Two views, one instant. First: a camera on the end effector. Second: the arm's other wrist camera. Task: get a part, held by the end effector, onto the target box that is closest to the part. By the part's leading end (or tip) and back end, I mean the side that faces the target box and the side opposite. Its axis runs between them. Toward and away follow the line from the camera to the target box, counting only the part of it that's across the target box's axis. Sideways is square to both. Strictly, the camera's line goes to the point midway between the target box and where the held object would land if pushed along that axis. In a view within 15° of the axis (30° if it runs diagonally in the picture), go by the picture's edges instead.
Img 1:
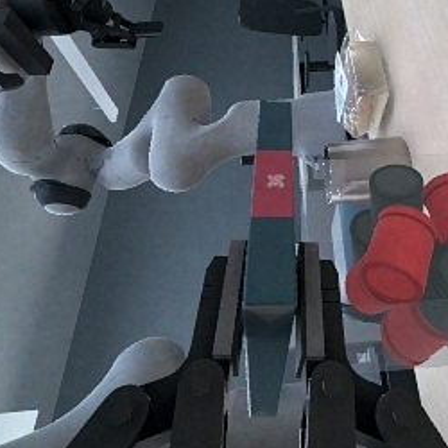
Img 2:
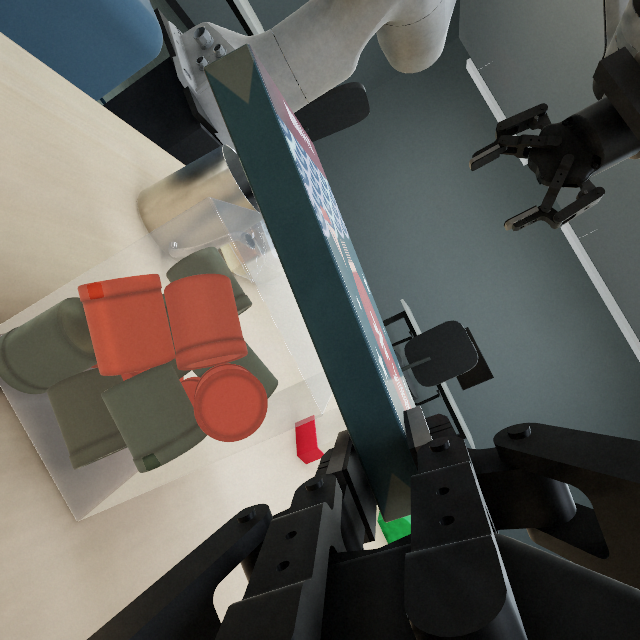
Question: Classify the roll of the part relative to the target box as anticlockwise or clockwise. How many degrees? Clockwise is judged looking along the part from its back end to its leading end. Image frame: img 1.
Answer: 2 degrees clockwise

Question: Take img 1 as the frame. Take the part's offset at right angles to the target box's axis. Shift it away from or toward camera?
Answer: Away

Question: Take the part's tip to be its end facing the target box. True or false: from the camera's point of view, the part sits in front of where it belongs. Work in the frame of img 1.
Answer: True

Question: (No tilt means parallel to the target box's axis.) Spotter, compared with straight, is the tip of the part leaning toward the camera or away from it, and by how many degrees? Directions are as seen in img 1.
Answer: Away from the camera, 4°

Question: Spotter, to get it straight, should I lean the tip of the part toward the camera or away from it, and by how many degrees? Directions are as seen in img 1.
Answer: Toward the camera, 4°

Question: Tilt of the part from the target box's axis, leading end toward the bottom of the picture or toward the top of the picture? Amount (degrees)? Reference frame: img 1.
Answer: 4 degrees down

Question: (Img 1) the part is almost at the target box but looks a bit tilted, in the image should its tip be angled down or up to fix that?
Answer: its tip should be angled up.
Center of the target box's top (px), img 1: (305, 267)
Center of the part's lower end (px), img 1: (283, 269)
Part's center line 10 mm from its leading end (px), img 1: (264, 269)
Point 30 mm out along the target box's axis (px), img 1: (249, 270)
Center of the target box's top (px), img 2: (295, 295)
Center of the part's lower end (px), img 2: (322, 294)
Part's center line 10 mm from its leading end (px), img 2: (344, 285)
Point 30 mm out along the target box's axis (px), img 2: (358, 263)
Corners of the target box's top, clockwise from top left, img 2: (207, 194), (276, 215), (349, 359), (323, 417)
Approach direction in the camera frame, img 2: [-0.87, 0.43, 0.23]
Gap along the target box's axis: 11.4 mm
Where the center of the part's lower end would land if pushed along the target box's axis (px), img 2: (298, 306)
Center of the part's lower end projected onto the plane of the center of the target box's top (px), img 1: (305, 268)

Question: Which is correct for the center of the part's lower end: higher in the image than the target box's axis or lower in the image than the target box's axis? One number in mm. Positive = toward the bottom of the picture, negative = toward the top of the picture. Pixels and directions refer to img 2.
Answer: 4.5

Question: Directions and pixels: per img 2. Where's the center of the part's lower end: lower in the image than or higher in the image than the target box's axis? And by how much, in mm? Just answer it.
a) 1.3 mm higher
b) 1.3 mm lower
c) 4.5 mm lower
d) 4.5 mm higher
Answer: c
